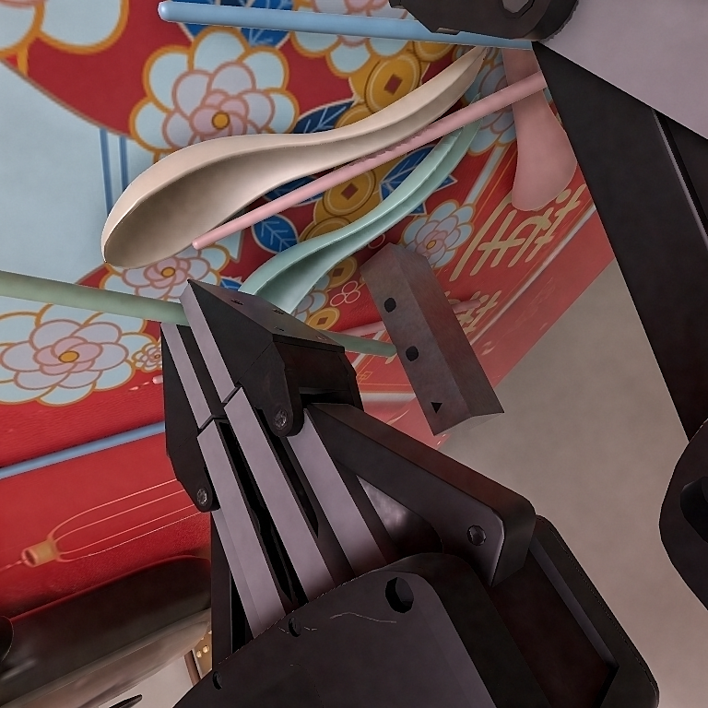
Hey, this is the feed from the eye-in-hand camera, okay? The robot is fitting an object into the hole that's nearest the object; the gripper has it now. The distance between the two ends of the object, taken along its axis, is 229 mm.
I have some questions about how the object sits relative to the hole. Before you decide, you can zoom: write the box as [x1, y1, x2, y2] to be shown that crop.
[350, 310, 450, 410]
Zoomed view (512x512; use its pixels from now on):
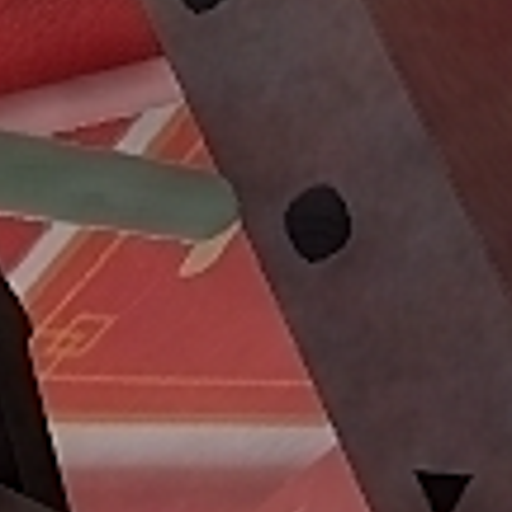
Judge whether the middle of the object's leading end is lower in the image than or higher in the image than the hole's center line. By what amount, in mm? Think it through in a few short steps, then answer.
Leading end at (218,208), hole at (318,223)
Gap along the axis ≈ 12.3 mm
Pushed straight in, it lands at (293,215)
Its miss has a component of 6.3 px toward the top of the picture
Scale that way ≈ 10.82 px/mm
Offset = 6.3 / 10.82 = 0.6 mm
So: Higher, 0.6 mm
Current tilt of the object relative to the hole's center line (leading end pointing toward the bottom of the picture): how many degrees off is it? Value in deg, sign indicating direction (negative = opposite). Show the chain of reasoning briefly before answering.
Leading end at (218,208)
20 mm back along its center line: (84,186)
If it were straight, that would be at (79,197)
The difference has a component of 11.8 px toward the top of the picture
At about 12.11 px/mm, that's 11.8 / 12.11 = 1.0 mm
Its tail end leans asin(1.0 / 20) = 3° that way, so its leading end points toward the bottom of the picture
So: 3
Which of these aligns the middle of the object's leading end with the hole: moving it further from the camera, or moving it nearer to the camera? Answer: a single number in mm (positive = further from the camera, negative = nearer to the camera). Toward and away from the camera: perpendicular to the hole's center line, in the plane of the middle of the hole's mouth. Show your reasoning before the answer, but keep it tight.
Leading end at (218,208), hole at (318,223)
Gap along the axis ≈ 12.3 mm
Pushed straight in, it lands at (293,215)
Its miss has a component of 25.2 px further from the camera
Scale that way ≈ 9.26 px/mm
Offset = 25.2 / 9.26 = 2.7 mm
So: -2.7
